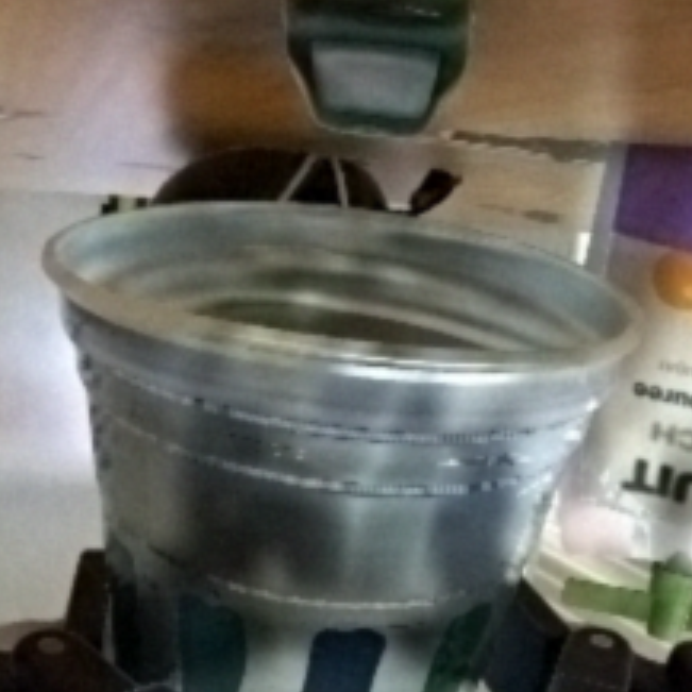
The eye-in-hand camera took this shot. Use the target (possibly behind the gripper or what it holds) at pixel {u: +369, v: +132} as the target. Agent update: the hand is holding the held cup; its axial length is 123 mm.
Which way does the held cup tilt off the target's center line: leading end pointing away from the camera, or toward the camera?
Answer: toward
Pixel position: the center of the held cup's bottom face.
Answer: (347, 249)
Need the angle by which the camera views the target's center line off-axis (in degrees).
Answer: 80 degrees
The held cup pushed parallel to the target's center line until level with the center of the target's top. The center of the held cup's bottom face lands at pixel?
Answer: (357, 131)
